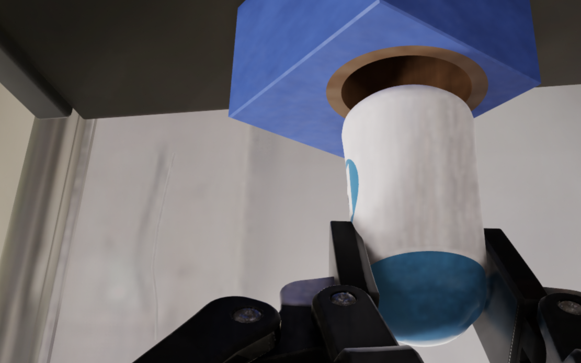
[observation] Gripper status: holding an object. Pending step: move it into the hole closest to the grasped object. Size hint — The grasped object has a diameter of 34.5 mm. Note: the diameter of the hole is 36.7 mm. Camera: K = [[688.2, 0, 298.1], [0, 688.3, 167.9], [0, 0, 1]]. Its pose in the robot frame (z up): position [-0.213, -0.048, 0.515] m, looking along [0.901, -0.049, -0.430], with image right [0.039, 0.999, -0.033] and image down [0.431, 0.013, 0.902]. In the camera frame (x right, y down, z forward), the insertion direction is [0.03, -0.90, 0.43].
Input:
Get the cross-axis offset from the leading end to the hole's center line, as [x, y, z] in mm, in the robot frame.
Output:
[8.0, 1.1, 0.0]
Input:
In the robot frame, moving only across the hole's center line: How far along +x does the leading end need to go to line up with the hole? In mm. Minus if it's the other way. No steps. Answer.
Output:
8.0
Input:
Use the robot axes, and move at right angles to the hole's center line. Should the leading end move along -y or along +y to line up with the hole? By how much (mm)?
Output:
+y, 1.1 mm
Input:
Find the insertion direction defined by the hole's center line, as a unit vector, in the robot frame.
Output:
[0.00, 0.00, -1.00]
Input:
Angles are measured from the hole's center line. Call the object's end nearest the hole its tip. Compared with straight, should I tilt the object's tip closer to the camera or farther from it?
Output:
Closer to the camera.
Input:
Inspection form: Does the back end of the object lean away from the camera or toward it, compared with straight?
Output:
The back end leans 9.0° toward the camera.
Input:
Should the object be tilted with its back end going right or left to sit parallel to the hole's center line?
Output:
Left
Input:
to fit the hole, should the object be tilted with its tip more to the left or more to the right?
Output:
right
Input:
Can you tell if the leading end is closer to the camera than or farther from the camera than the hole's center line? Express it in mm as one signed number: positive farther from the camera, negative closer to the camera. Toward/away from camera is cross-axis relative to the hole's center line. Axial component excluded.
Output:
-8.1
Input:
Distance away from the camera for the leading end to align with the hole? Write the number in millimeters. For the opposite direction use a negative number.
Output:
8.1
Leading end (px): (406, 122)
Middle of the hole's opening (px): (405, 92)
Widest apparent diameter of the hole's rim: 131 px
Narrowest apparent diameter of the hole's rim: 68 px
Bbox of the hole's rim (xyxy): [341, 55, 472, 124]
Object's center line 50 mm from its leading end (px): (423, 297)
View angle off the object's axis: 51.8 degrees
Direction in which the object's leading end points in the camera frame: [0.01, -0.82, 0.57]
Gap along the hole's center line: 14.2 mm
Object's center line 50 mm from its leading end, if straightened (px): (413, 309)
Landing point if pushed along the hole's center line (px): (404, 77)
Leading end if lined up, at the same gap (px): (407, 136)
